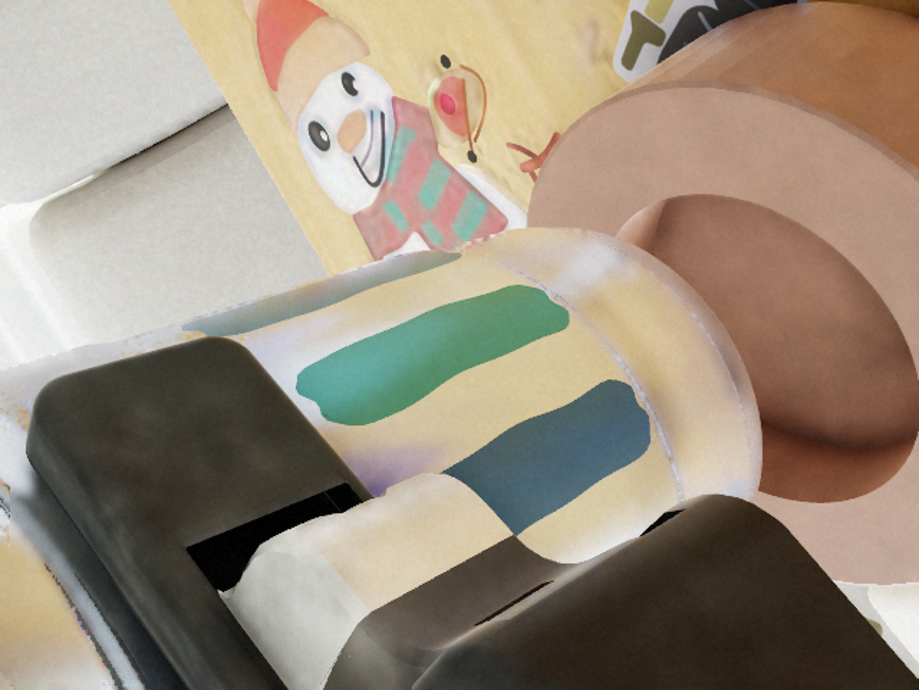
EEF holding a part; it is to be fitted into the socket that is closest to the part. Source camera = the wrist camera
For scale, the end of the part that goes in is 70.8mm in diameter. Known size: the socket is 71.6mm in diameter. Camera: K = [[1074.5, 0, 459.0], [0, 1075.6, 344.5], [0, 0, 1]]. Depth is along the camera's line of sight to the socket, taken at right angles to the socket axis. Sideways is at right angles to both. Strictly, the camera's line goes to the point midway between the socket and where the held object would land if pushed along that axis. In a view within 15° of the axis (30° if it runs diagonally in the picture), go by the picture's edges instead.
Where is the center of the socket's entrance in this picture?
[744, 356]
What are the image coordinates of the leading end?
[594, 406]
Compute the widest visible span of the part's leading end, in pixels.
374
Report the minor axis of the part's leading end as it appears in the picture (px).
278
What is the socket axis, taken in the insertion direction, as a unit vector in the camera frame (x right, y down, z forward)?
[0.68, -0.52, 0.52]
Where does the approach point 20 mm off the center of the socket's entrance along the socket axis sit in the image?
[687, 411]
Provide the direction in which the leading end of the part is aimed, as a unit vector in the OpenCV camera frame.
[0.66, -0.32, 0.68]
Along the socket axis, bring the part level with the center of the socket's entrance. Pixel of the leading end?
[717, 296]
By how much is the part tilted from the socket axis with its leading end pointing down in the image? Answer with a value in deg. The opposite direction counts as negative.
+6
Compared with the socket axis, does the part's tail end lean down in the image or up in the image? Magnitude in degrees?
6° up
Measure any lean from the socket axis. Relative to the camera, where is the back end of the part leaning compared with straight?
Toward the camera
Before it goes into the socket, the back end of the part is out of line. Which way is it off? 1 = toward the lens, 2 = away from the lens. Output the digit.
1
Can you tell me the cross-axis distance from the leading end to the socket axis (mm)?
13.9
